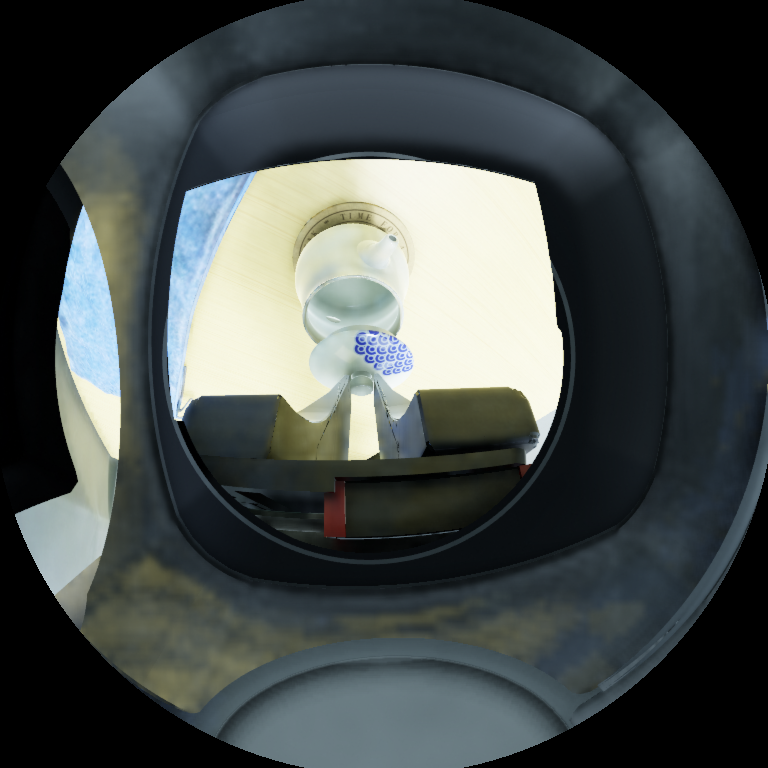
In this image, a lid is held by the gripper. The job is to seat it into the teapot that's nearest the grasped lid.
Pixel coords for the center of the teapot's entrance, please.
(353, 320)

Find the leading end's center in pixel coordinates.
(361, 352)

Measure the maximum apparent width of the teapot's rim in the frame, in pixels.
95

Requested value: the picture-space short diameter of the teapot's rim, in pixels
75

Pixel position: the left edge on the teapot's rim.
(305, 323)

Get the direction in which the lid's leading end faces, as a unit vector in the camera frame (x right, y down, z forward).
[-0.05, -0.84, 0.54]

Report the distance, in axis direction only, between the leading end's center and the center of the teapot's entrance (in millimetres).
10.7

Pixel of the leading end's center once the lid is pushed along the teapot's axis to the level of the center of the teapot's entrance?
(360, 341)

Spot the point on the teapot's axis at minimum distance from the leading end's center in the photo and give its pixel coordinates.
(353, 331)

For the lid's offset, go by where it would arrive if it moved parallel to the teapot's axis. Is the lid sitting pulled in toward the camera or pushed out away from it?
Pushed out away from the camera, 18.1 mm.

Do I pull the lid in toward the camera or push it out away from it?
Pull it in toward the camera, 18.1 mm.

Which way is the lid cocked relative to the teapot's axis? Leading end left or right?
right

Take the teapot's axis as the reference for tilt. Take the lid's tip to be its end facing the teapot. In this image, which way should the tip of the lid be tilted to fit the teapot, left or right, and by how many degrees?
Left, 3.0 degrees

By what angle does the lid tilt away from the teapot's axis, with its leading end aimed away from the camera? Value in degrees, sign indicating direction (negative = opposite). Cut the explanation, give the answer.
-5.4

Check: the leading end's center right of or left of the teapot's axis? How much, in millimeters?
3.8 mm right

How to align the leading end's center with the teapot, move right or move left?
left
